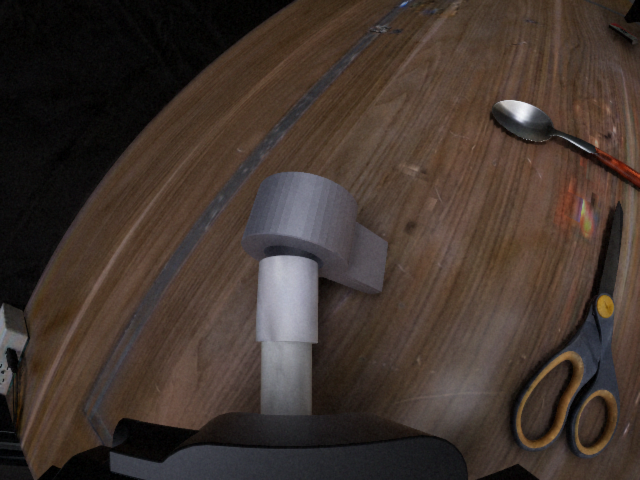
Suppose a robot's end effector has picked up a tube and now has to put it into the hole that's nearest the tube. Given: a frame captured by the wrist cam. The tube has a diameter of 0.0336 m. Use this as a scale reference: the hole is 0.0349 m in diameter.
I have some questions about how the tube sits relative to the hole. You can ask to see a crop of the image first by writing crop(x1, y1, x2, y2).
crop(190, 220, 410, 440)
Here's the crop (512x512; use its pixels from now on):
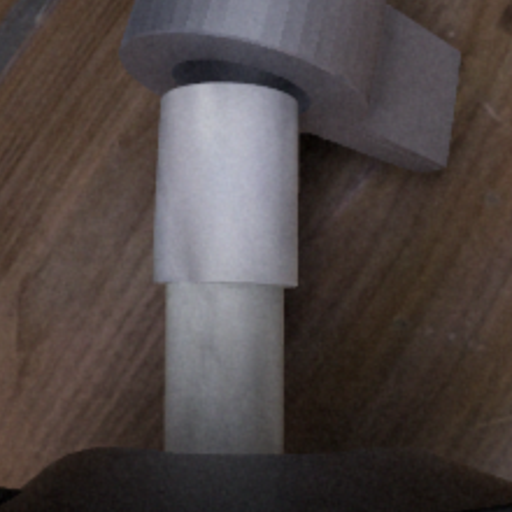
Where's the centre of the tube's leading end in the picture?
(229, 103)
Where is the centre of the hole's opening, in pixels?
(240, 89)
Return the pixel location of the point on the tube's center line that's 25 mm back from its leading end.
(226, 204)
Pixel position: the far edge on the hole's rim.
(235, 110)
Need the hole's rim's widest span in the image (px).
143
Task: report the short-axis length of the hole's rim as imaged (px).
46
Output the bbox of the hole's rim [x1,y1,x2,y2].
[171, 59, 310, 115]
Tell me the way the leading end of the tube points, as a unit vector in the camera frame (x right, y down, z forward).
[0.00, -0.93, 0.37]
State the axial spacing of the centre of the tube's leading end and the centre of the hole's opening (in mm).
3.5
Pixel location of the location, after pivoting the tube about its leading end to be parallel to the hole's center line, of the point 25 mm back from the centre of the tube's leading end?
(205, 201)
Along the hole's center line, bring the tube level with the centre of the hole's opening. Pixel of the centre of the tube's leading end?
(232, 90)
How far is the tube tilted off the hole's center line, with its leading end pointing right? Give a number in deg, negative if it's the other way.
-12
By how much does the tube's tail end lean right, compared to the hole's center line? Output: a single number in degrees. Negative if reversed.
12
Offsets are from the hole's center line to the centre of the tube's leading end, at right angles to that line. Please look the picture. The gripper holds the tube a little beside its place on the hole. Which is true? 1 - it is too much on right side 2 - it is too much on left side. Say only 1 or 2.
2
